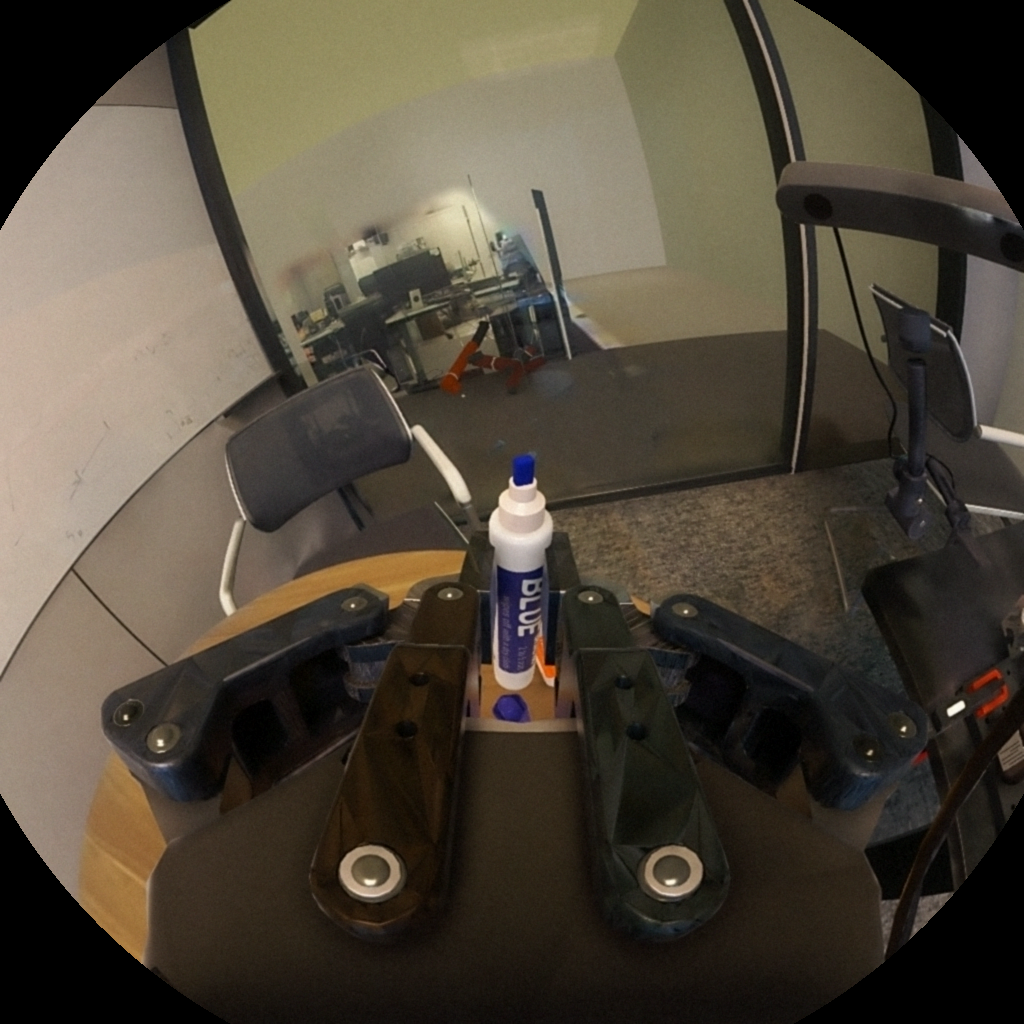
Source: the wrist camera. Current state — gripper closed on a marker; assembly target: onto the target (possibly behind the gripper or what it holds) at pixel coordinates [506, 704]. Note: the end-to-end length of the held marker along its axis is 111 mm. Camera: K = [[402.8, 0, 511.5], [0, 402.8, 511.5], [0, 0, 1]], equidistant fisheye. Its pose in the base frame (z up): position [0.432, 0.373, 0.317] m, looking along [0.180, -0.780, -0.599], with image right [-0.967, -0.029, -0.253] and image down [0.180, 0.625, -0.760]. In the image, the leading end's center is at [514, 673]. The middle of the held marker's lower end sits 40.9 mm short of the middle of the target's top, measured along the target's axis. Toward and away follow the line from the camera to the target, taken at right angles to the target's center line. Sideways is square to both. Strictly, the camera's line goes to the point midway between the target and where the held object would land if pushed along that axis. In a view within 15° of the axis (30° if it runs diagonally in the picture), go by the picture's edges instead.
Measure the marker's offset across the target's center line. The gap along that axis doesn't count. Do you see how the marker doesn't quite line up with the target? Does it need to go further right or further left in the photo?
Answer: It needs to go further left.
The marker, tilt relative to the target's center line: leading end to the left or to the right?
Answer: Left
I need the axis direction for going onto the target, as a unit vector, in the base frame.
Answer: [0.00, 0.00, -1.00]
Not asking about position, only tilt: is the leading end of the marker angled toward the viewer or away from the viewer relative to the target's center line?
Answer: Away
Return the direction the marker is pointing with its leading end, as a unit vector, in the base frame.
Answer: [0.27, -0.04, -0.96]
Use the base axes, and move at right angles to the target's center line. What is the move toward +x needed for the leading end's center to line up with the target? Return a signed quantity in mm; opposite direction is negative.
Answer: 15
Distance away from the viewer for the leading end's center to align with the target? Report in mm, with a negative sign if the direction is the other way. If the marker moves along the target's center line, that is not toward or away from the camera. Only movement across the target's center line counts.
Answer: 10
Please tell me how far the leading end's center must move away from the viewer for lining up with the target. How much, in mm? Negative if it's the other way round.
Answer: 10
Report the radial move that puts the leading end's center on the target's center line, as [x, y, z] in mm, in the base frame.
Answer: [14.7, -3.7, 0.0]
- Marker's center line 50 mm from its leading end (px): [517, 609]
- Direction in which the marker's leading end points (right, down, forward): [-0.02, 0.75, 0.66]
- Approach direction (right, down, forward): [0.25, 0.76, 0.60]
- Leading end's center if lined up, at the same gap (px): [482, 669]
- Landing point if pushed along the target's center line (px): [533, 708]
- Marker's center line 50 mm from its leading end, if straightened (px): [478, 606]
